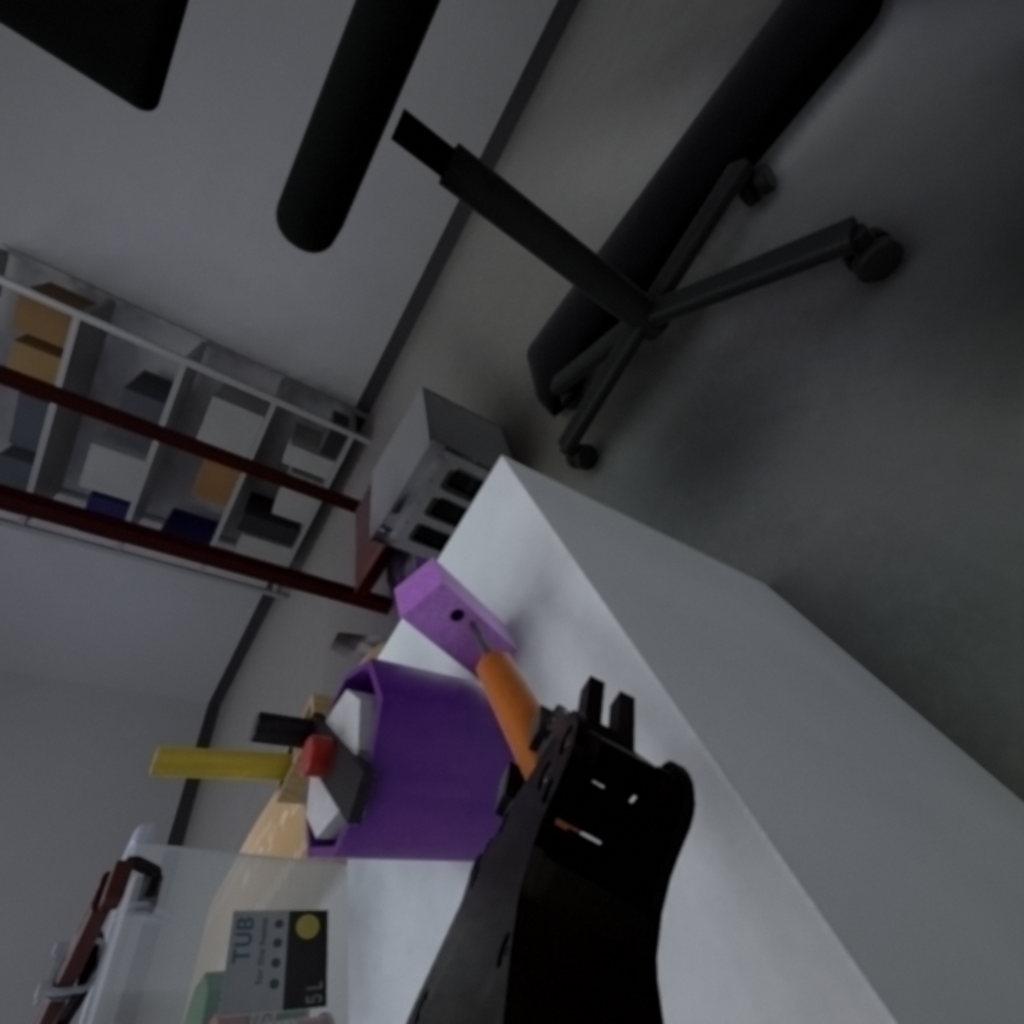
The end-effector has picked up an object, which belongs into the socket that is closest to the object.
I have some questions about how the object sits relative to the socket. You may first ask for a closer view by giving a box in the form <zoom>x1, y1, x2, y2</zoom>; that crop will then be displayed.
<zoom>400, 580, 500, 680</zoom>
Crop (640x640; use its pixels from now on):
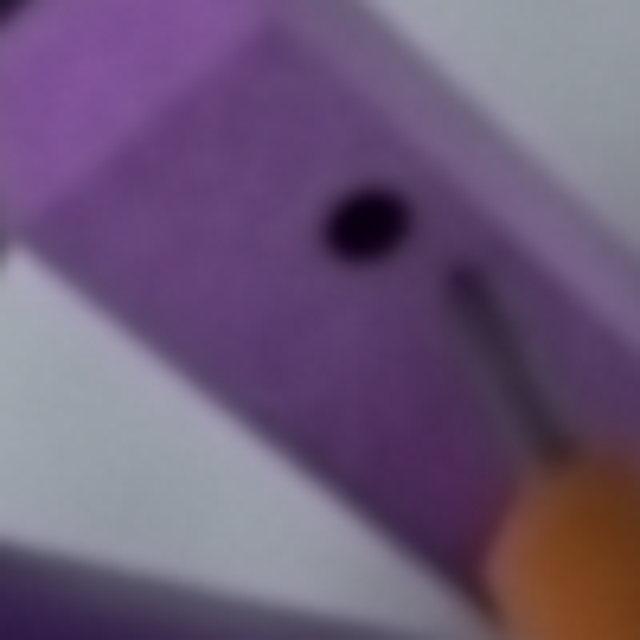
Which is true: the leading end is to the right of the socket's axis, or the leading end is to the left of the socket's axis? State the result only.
right
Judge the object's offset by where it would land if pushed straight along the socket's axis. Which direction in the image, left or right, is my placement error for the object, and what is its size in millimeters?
Right, 5.3 mm
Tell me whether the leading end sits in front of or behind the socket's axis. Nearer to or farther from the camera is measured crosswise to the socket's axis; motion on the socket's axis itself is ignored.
behind
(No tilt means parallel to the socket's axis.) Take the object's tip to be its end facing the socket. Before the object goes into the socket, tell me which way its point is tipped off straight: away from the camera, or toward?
Away
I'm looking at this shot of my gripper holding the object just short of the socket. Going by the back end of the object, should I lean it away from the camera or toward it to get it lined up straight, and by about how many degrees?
Away from the camera, 11°
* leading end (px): (454, 269)
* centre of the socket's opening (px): (367, 225)
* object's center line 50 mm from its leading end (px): (621, 587)
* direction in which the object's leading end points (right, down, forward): [-0.31, -0.23, 0.92]
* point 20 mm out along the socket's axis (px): (424, 380)
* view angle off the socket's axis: 39 deg
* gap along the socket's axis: 1.6 mm
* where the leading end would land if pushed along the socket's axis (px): (449, 258)
